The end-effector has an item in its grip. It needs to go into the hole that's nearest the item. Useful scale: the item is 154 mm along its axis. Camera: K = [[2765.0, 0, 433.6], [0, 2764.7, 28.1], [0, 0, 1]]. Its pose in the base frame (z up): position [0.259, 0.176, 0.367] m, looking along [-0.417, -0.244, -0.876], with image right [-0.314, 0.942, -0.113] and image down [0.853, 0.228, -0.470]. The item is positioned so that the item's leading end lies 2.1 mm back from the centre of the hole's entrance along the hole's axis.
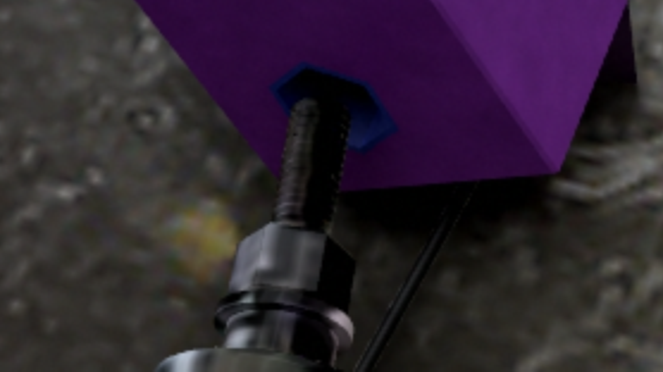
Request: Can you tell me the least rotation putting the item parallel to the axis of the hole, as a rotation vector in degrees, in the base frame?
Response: [2, -10, -11]
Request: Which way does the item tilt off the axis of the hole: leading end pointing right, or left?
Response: Left
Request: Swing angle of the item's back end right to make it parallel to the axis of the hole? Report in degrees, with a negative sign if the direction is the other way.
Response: -14
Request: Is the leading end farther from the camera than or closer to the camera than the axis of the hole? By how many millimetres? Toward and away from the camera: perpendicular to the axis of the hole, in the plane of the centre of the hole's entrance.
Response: 2 mm closer
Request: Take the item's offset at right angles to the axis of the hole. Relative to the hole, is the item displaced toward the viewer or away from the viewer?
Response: Toward the viewer
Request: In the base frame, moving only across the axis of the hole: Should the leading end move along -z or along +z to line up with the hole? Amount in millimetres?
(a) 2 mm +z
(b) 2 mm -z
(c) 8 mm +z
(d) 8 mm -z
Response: b
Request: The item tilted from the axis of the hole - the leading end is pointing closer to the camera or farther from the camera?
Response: Closer
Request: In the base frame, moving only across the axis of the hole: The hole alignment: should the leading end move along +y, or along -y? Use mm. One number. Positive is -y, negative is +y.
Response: 0
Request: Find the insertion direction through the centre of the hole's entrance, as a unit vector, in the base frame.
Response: [-0.98, 0.00, -0.22]
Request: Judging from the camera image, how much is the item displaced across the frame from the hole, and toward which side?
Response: 1 mm toward the left
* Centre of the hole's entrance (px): (333, 108)
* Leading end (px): (322, 107)
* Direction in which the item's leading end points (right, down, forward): [0.14, -0.86, 0.50]
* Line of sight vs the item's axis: 62°
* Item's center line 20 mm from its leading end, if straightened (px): (262, 234)
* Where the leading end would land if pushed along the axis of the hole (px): (328, 94)
